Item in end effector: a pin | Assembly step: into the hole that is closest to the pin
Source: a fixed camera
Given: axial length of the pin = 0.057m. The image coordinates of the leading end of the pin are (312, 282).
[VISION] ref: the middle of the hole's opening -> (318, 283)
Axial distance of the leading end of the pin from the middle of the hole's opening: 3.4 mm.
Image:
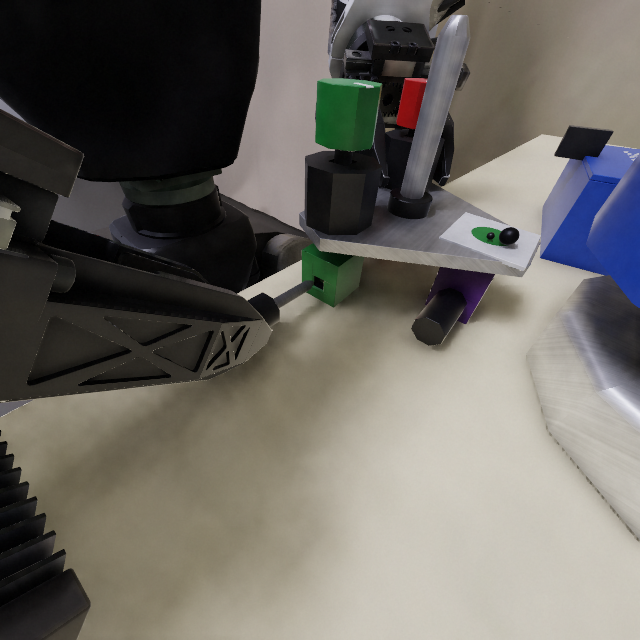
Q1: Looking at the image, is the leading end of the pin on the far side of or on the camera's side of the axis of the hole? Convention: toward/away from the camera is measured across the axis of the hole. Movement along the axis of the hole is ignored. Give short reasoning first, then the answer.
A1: Leading end at (312, 282), hole at (318, 283)
Gap along the axis ≈ 3.4 mm
Pushed straight in, it lands at (317, 279)
Its miss has a component of 1.9 px towards the camera
Scale that way ≈ 1.27 px/mm
Offset = 1.9 / 1.27 = 1.5 mm
So: Camera's side

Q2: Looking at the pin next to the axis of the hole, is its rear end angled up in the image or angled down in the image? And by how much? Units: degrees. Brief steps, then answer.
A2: Leading end at (312, 282)
30 mm back along its center line: (267, 308)
If it were straight, that would be at (268, 312)
The difference has a component of 3.6 px up in the image
At about 2.35 px/mm, that's 3.6 / 2.35 = 1.5 mm
Its rear end leans asin(1.5 / 30) = 3° that way, so its leading end points down in the image
So: 3° up
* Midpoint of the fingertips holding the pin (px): (245, 333)
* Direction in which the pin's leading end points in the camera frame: [0.63, -0.46, 0.62]
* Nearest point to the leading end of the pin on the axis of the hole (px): (313, 286)
